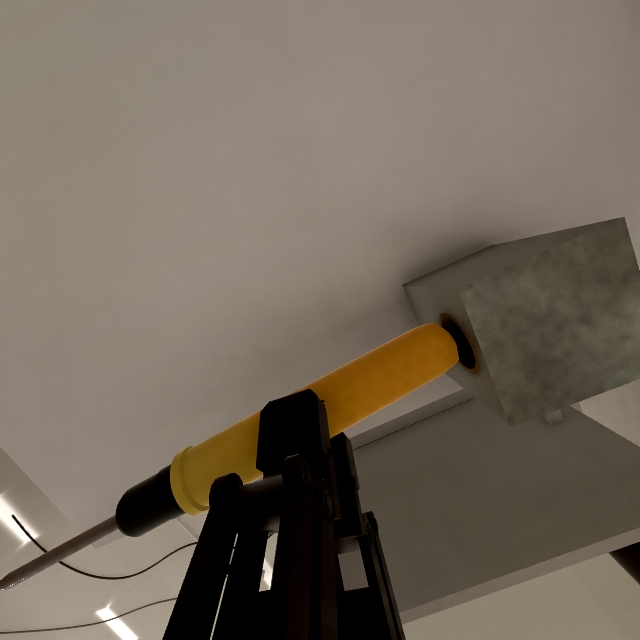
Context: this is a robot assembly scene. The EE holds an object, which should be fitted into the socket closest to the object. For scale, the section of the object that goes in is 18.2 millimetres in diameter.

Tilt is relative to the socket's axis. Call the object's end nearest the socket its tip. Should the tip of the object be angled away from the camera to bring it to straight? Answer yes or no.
no
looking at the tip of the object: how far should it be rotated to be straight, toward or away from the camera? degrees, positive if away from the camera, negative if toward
-6°
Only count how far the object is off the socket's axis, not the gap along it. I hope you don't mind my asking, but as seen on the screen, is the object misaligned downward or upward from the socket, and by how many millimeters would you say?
Upward, 2 mm
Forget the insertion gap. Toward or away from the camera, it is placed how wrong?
Too much toward the camera
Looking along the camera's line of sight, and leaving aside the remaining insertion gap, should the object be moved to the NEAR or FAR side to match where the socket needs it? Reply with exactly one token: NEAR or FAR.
FAR
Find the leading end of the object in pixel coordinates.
x=446, y=340
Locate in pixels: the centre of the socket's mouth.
x=457, y=342
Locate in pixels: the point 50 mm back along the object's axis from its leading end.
x=320, y=409
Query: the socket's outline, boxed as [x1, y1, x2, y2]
[441, 317, 475, 369]
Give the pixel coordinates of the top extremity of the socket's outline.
x=443, y=317
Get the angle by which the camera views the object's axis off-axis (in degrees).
67°
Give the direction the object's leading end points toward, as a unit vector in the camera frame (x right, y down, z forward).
[0.88, -0.47, 0.04]
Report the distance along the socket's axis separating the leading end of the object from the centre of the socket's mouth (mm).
3 mm
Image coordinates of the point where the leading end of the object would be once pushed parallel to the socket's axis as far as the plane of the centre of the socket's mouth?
x=455, y=336
